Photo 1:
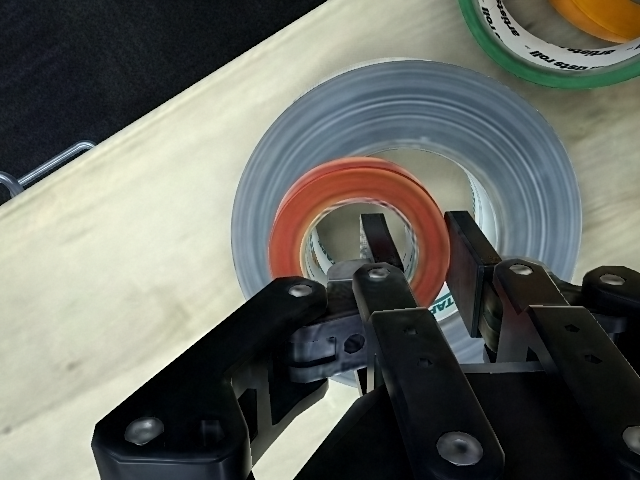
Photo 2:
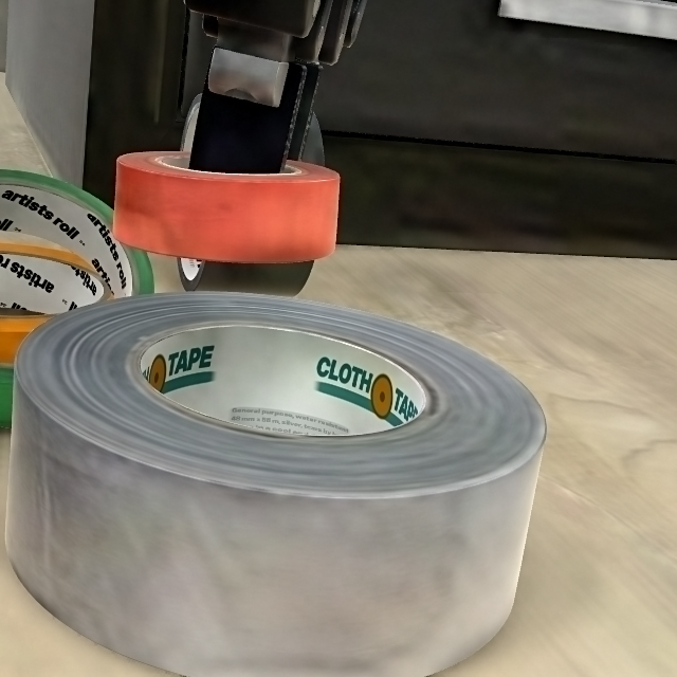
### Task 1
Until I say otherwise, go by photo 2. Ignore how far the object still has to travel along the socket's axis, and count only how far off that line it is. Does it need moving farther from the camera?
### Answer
Yes.

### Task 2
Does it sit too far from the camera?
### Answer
No.

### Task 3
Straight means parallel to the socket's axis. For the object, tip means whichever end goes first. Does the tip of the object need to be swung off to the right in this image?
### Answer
No.

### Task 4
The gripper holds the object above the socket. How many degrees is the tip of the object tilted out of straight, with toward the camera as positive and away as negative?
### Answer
+4.9°

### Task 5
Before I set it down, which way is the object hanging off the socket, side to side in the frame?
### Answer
Left
